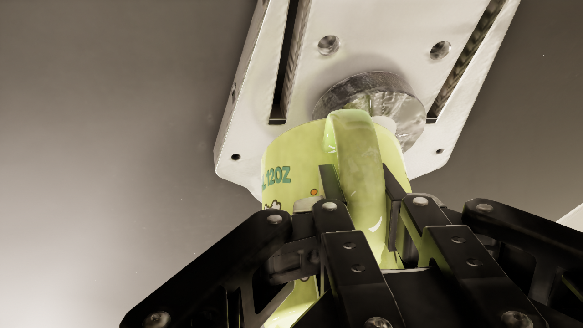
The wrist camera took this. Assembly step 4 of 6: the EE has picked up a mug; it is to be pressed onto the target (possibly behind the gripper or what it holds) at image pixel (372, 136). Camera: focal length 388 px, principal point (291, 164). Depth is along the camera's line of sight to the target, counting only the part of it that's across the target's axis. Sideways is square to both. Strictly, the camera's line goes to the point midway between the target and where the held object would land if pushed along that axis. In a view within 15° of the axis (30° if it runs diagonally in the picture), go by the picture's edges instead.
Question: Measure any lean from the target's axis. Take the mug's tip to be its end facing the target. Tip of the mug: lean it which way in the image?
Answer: Left

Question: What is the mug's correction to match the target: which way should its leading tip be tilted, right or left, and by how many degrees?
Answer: Left, 9 degrees

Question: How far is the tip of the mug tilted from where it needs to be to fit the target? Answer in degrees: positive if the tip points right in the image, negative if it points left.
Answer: +9°

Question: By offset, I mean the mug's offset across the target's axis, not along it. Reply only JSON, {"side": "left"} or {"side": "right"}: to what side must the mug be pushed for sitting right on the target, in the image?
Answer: {"side": "right"}

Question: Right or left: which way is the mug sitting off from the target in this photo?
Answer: left

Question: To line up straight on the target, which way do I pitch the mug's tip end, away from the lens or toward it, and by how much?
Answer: Away from the lens, 2°
